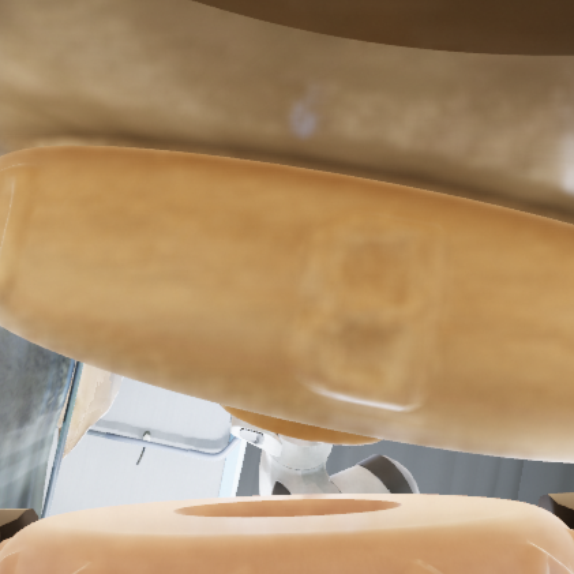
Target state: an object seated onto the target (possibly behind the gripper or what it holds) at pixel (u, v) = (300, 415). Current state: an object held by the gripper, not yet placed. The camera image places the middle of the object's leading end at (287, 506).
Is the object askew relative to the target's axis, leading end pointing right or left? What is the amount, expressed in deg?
13° left
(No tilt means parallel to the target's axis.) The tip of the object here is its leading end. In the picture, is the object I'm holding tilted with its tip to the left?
Yes
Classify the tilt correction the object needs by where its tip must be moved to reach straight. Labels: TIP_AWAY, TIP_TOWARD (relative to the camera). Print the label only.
TIP_TOWARD
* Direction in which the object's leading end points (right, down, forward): [-0.03, -0.92, 0.38]
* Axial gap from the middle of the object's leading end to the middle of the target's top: 13.0 mm
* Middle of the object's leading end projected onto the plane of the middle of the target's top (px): (304, 415)
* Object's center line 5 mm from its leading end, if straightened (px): (280, 541)
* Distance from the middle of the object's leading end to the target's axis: 0.5 mm
